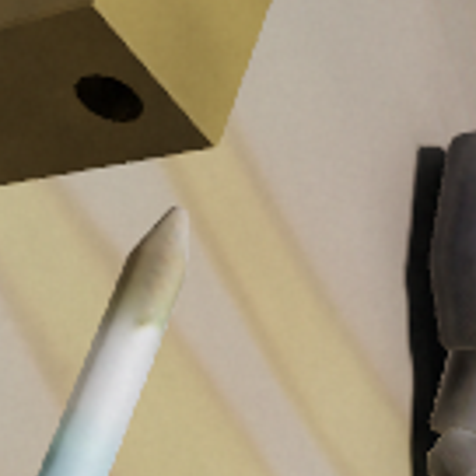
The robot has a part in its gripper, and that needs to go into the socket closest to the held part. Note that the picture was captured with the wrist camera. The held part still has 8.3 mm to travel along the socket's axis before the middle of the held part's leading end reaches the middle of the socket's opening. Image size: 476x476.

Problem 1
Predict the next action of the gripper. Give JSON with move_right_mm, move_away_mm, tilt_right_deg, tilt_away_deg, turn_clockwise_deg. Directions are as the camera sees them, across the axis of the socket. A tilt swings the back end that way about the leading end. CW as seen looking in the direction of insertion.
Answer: {"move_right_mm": -9.8, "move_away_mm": -0.1, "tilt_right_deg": 0, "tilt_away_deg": -3, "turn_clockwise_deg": 0}
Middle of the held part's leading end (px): (179, 209)
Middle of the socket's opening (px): (109, 98)
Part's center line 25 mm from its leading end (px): (88, 450)
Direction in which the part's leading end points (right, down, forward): [0.35, -0.88, 0.33]
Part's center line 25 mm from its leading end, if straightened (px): (91, 445)
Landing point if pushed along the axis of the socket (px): (206, 136)
